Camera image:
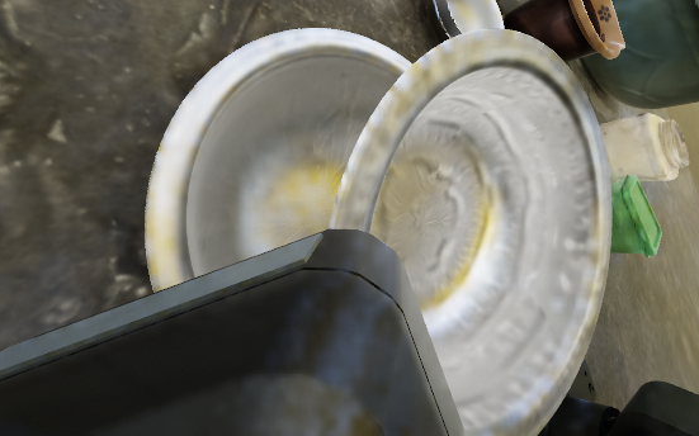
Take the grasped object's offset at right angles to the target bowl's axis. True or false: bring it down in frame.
False
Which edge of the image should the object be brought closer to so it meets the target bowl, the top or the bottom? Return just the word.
top
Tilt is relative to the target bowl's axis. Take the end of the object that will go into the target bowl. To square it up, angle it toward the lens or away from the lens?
Toward the lens
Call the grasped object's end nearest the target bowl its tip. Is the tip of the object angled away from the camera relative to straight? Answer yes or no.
yes
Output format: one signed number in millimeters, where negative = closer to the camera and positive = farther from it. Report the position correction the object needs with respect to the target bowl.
-5.0
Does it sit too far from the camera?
Yes.
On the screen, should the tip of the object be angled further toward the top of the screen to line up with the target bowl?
No
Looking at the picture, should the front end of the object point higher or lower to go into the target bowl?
lower
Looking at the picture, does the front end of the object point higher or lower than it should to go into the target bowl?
higher
